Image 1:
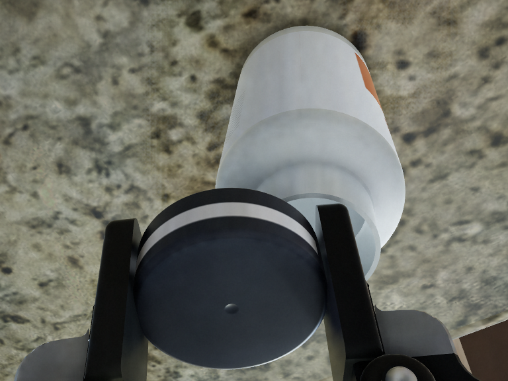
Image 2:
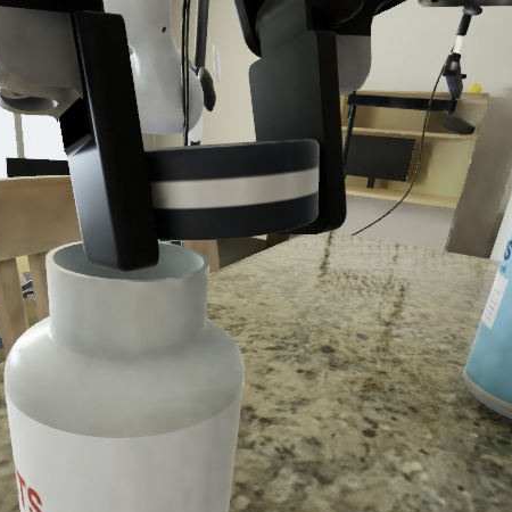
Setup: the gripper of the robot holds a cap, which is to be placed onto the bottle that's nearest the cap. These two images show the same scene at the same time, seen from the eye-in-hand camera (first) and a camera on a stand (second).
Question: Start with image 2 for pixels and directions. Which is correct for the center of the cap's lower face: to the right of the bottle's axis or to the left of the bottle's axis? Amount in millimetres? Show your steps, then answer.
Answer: Leading end at [220, 220], bottle at [130, 257]
Gap along the axis ≈ 7.5 mm
Pushed straight on, it lands at [217, 255]
Its miss has a component of 86.3 px to the right
Scale that way ≈ 4.87 px/mm
Offset = 86.3 / 4.87 = 17.7 mm
Answer: 17.7 mm right

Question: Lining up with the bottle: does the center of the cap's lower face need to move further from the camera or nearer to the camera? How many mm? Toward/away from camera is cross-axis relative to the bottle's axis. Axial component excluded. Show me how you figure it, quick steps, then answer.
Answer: Image 2: leading end at [220, 220], bottle at [130, 257]
Image 1: leading end at [229, 260], bottle at [311, 251]
Let g be the gap along the axis, d the offset away from image 2's camera, and s the offset to the right in image 2
s ≈ 17.7 mm
In image 2 it looks 8.2 mm out along the axis: 0.97 g + 0.26 d - 0.03 s = 8.2
In image 1 it looks 1.3 mm out along the axis: 0.6 g + 0.69 d - 0.39 s = 1.3
Solving: g = 7.6 mm, d = 5.3 mm
Answer: 5.3 mm nearer

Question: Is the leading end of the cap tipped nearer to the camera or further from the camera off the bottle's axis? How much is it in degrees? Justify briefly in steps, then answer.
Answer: If it were straight, the cap would be seen about 80° from end-on
It's seen about 80° from end-on
Its back end leans 80 - 80 = 0°
Answer: 0°

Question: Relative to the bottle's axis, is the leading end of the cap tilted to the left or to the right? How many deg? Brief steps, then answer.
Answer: Leading end at [220, 220]
10 mm back along its center line: [217, 169]
If it were straight, that would be at [224, 169]
The difference has a component of 7.0 px to the left
At about 5.01 px/mm, that's 7.0 / 5.01 = 1.4 mm
Its back end leans asin(1.4 / 10) = 8° that way, so its leading end points to the right
Answer: 8° right
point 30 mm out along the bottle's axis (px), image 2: [131, 87]
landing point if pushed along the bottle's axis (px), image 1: [232, 240]

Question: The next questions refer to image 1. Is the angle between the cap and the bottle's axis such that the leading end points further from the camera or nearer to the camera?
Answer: nearer

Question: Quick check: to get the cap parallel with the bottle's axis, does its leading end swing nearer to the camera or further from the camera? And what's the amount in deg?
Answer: 4° further
